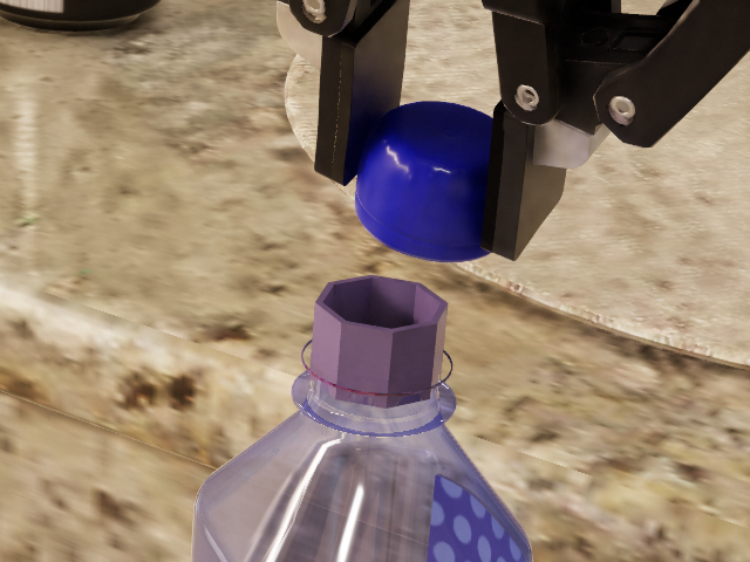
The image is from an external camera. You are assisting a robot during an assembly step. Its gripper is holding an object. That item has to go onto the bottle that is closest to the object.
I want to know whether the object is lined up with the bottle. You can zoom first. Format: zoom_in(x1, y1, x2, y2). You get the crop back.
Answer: zoom_in(270, 80, 630, 440)
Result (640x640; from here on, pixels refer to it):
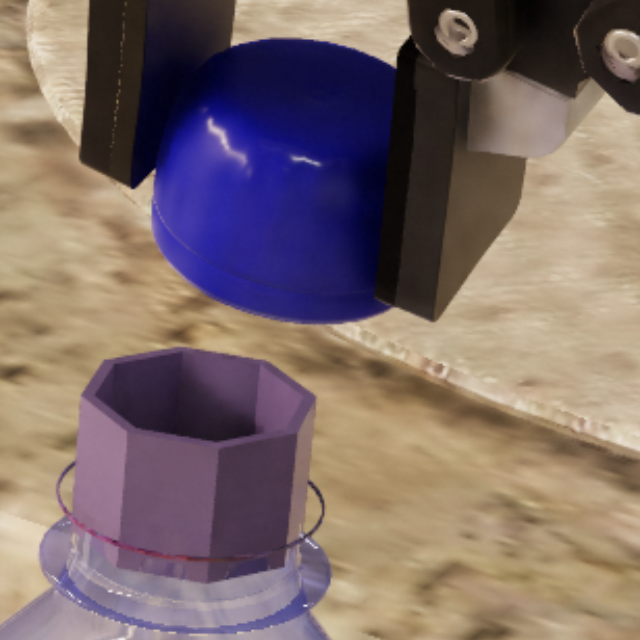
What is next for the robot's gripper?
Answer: Swing the object's tail end 5.8° left and 8.6° to the far side, pivoting on its bottom. Shift the object 8.1 mm left and 5.8 mm to the near side. Then guide it straight on.
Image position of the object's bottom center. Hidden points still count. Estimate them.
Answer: (286, 251)
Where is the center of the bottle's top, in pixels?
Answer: (199, 395)
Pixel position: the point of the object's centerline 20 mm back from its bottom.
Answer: (319, 97)
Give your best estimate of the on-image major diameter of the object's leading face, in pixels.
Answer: 279 px
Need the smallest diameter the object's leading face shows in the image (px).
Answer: 144 px
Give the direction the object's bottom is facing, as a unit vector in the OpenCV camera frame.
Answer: [-0.17, 0.82, 0.54]
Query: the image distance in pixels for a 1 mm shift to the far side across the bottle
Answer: 3.8
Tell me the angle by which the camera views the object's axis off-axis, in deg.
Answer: 58.9°
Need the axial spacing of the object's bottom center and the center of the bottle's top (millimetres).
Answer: 15.9 mm
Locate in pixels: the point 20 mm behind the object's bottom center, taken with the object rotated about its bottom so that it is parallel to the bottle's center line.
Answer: (302, 83)
